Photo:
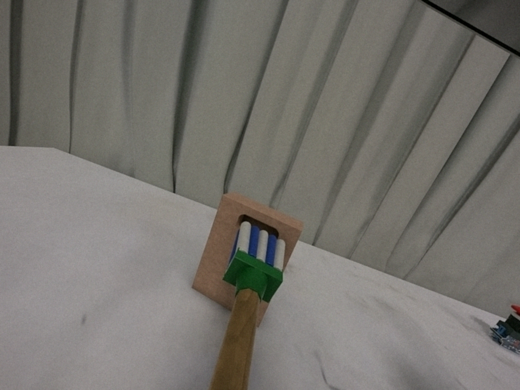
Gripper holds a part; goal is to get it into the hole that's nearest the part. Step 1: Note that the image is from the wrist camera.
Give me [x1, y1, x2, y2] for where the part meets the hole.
[80, 100, 370, 390]
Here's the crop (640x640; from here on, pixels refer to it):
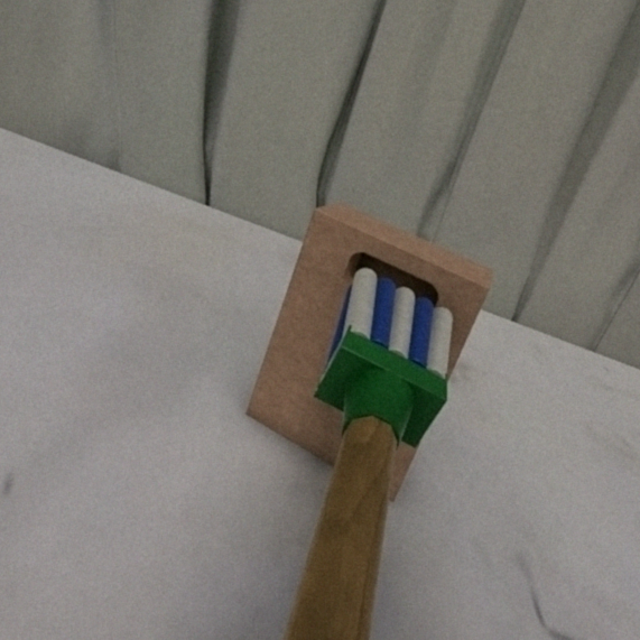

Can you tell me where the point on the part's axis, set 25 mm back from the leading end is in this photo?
(391, 339)

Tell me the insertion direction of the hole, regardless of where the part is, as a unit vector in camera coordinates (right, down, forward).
[0.27, -0.11, 0.96]

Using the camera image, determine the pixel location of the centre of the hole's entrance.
(389, 286)

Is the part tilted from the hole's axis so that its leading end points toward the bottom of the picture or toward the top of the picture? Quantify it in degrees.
9° up

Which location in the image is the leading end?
(399, 304)

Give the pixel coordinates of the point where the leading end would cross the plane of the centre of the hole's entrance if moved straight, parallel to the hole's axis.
(411, 289)

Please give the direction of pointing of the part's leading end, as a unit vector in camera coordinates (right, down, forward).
[0.11, -0.27, 0.96]

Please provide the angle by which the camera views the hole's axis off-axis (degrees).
24

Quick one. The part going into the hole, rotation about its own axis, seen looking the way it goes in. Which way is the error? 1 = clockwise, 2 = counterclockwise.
1

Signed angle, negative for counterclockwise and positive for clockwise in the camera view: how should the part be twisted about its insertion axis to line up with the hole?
-7°

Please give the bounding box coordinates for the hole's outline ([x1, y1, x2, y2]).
[343, 252, 438, 321]

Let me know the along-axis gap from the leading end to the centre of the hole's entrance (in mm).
19.5

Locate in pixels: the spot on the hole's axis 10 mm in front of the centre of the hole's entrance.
(382, 293)
